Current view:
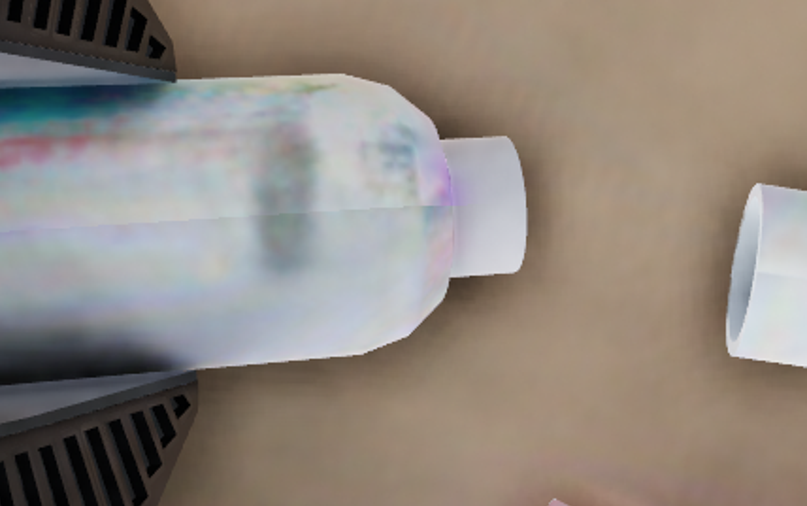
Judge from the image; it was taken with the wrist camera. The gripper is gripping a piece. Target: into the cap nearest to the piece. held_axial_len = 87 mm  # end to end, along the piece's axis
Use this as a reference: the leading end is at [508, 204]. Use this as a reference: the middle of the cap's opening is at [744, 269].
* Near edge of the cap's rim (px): [754, 271]
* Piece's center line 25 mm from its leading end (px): [285, 218]
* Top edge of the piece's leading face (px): [504, 136]
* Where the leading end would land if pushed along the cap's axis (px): [743, 241]
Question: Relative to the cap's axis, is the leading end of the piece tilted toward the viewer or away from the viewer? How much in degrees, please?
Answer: Away, 13°
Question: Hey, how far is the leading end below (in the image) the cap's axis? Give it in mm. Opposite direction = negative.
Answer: -3.2
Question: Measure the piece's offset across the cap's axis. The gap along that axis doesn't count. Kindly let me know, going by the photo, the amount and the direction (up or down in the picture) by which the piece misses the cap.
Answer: Up, 3.2 mm
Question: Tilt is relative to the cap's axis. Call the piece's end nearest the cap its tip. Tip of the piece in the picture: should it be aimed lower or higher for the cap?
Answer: lower
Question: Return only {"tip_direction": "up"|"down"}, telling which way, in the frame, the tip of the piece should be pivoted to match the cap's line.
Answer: {"tip_direction": "down"}
